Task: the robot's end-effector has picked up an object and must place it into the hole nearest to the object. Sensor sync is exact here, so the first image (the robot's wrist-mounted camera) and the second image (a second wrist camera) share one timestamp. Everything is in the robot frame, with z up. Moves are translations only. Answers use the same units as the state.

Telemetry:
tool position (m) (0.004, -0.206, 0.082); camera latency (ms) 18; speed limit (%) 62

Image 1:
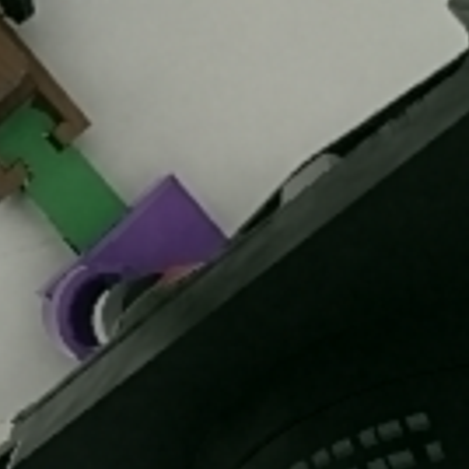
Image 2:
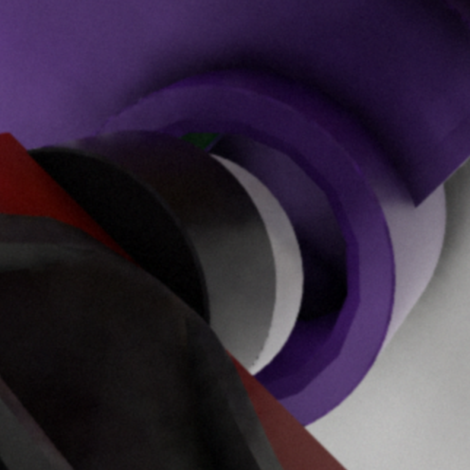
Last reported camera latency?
18 ms
